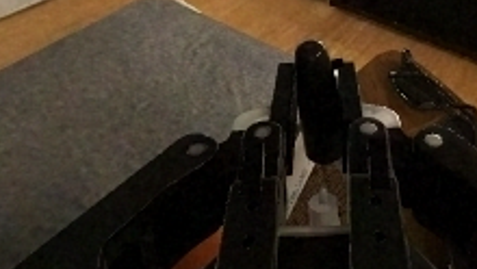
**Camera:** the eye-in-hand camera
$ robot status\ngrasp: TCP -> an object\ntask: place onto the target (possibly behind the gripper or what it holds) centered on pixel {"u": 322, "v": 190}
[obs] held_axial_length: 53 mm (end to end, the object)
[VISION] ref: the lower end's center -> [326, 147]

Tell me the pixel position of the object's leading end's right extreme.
[347, 145]
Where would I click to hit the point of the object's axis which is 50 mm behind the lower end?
[310, 49]
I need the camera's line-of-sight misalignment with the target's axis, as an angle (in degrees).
35°
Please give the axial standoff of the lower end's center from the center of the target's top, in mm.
40 mm
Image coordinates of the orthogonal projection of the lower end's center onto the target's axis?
[323, 132]
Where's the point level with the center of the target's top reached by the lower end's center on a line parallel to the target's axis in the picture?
[325, 205]
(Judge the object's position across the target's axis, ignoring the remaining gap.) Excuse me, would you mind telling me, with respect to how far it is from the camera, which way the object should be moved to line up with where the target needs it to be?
Farther from the camera
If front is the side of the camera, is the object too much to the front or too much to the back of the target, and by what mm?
Too much to the front, 8 mm.
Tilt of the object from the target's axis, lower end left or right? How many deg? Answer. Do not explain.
right, 8°
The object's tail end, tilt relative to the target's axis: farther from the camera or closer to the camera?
farther
